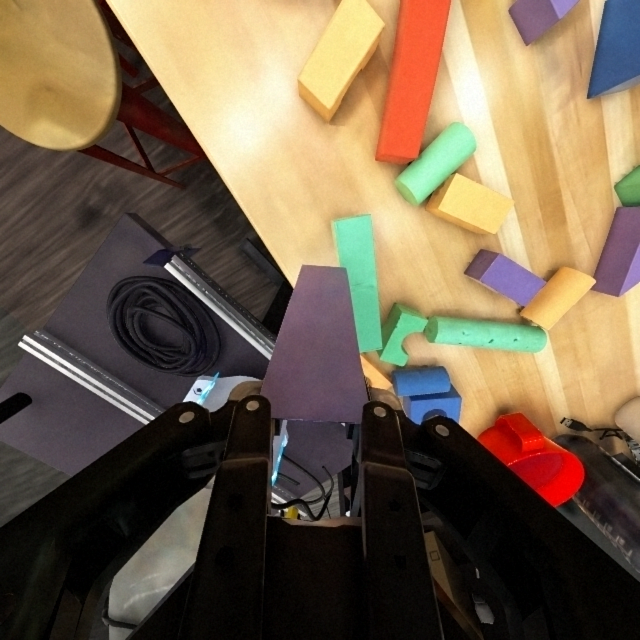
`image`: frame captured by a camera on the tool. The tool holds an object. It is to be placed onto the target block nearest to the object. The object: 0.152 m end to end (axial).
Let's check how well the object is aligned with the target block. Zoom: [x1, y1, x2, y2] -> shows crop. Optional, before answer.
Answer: [180, 160, 560, 540]
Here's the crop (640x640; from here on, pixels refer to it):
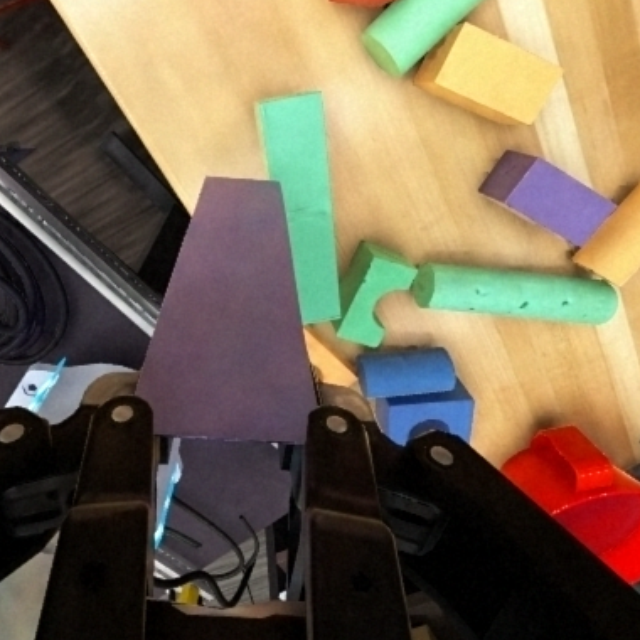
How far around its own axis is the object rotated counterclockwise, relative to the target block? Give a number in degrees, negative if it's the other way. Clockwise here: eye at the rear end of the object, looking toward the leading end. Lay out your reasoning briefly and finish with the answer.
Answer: Across its leading end, its midline runs from (202, 241) to (271, 246)
Matched to the target block, that would run from (203, 249) to (271, 239)
So it's rolled about 14° clockwise
Answer: -14
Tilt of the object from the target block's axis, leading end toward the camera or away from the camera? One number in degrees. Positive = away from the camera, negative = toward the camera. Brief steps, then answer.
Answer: If it were straight, the object would be seen about 19° from end-on
It's seen about 27° from end-on
Its rear end leans 27 - 19 = 8° away from the camera, so its leading end points toward the camera
Answer: -8
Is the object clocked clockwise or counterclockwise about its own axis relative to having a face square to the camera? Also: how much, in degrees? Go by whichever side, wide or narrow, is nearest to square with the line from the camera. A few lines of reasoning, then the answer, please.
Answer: Across its leading end, its midline runs from (202, 241) to (271, 246)
Square to the camera, that would run from (202, 244) to (271, 244)
So it's rolled about 5° clockwise
Answer: clockwise, 5 degrees
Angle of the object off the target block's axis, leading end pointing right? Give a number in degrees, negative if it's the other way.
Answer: 3
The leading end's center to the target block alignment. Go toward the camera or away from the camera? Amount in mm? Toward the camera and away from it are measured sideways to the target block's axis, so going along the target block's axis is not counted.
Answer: away, 13.4 mm
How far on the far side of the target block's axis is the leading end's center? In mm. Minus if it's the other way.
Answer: -13.4
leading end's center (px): (236, 244)
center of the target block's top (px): (304, 222)
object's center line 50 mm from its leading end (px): (236, 296)
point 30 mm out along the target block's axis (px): (312, 237)
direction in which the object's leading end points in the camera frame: [0.00, -0.51, 0.86]
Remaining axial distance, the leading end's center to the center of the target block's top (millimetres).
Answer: Unclear from this far: probably 31 to 59 mm. A closer look would settle it.
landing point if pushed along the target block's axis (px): (236, 221)
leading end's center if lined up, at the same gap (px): (317, 245)
